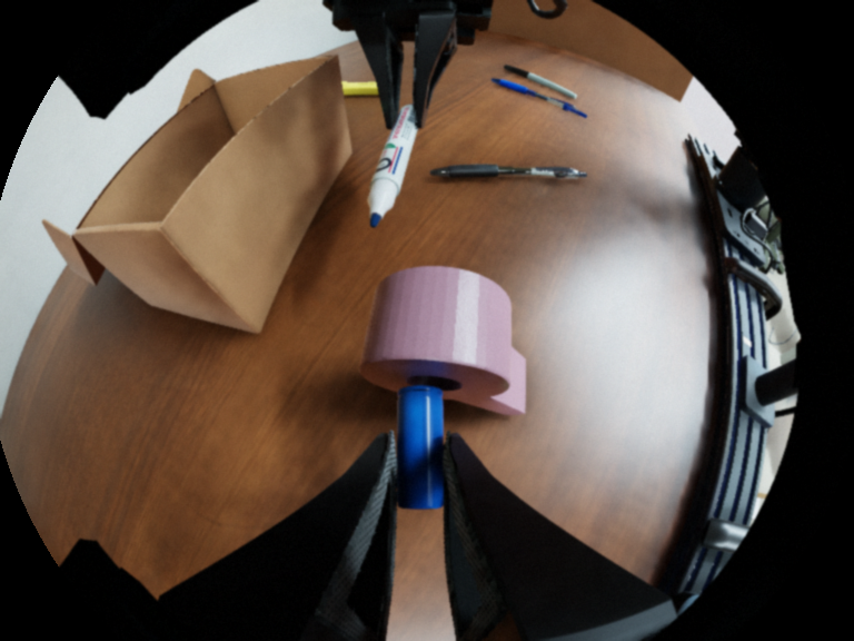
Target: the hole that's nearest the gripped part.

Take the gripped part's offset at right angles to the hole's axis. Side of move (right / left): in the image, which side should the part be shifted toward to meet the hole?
Right
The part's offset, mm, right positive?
-4 mm
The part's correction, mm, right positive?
4 mm
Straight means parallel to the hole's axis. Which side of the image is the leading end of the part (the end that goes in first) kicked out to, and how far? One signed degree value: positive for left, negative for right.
6.8°
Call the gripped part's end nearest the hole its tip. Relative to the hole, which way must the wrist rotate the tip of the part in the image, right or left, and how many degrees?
Right, 6.8 degrees
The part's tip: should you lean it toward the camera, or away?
toward
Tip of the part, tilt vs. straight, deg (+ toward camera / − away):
-4.4°
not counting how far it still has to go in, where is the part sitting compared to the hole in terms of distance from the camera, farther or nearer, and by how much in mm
nearer, 2 mm
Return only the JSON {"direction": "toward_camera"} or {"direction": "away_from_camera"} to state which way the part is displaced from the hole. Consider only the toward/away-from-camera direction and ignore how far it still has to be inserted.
{"direction": "toward_camera"}
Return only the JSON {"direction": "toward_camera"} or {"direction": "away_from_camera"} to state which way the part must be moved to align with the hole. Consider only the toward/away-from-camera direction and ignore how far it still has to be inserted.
{"direction": "away_from_camera"}
